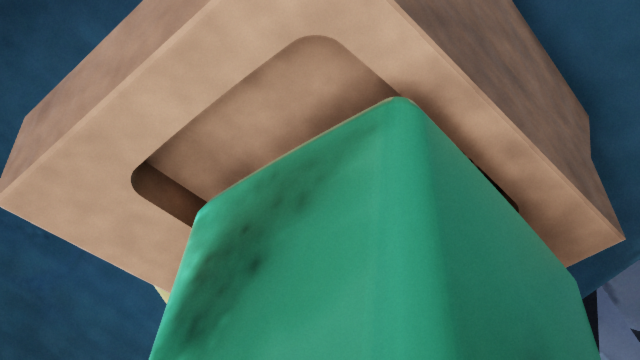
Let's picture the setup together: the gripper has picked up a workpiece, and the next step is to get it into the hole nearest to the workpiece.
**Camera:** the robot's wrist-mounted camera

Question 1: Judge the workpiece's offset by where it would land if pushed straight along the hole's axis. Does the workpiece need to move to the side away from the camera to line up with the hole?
No
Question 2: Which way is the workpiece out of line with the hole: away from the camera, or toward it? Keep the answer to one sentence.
It is out of line away from the camera.
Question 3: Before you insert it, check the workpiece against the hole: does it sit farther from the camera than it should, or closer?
Farther
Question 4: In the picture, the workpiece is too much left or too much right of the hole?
Too much right
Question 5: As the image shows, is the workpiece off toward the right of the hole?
Yes
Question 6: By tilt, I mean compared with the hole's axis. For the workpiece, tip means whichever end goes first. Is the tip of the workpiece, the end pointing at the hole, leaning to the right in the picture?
Yes
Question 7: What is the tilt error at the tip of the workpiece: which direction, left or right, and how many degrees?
Right, 5°
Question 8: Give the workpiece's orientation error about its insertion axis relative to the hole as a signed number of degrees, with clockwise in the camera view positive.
3°
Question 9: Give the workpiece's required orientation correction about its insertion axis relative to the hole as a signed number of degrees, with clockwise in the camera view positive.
-3°
